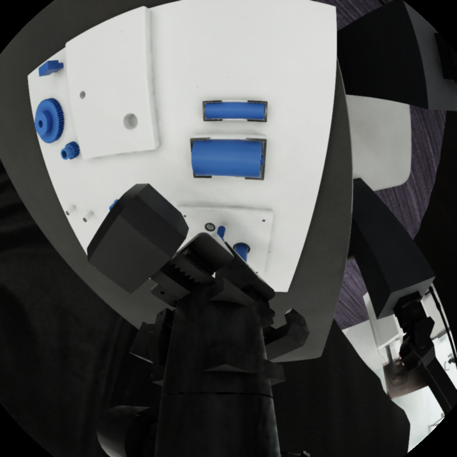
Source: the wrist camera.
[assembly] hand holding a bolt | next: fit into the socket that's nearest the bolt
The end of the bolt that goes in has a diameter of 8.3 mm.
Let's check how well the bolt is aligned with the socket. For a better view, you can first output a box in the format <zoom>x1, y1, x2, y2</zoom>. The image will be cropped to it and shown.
<zoom>170, 160, 270, 260</zoom>
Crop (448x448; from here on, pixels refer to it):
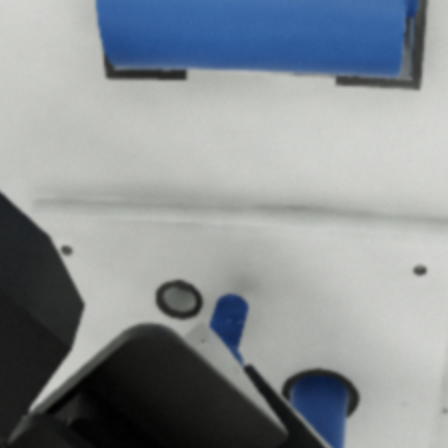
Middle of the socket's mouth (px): (179, 300)
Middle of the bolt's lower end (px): (232, 306)
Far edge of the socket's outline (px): (176, 312)
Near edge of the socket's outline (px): (182, 287)
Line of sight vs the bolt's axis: 40°
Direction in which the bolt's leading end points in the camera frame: [0.15, -0.62, 0.77]
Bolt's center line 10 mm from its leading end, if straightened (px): (226, 331)
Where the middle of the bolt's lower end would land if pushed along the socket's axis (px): (235, 292)

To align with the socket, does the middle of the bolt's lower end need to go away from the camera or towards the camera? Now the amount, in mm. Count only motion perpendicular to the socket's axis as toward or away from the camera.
7.5 mm away

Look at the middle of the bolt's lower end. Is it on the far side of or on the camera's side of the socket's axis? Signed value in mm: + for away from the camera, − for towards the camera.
-7.5

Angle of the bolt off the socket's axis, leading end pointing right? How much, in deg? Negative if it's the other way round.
1

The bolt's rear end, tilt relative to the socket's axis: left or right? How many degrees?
1° left

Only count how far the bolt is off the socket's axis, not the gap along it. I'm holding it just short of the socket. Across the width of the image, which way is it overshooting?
To the right.

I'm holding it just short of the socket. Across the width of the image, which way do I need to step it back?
To the left.
